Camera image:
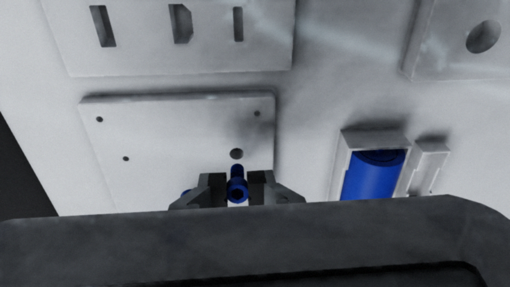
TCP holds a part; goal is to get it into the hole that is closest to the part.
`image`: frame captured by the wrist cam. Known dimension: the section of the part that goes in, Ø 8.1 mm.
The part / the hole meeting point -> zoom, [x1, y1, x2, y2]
[200, 120, 300, 220]
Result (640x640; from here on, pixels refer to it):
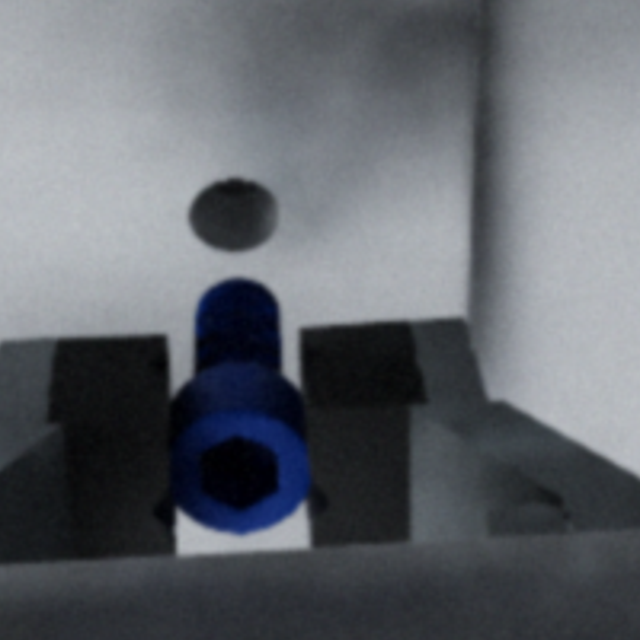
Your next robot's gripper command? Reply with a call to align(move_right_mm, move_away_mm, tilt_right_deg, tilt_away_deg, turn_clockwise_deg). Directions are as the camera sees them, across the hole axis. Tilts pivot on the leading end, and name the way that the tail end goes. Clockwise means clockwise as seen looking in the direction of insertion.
align(-0.1, -4.4, 0, 12, 0)
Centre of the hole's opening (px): (235, 216)
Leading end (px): (237, 312)
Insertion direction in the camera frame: [-0.06, -0.59, 0.81]
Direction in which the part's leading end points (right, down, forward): [-0.06, -0.41, 0.91]
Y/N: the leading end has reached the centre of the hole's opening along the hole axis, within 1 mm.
No
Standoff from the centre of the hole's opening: 9.4 mm
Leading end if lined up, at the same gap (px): (236, 277)
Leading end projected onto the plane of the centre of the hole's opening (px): (236, 250)
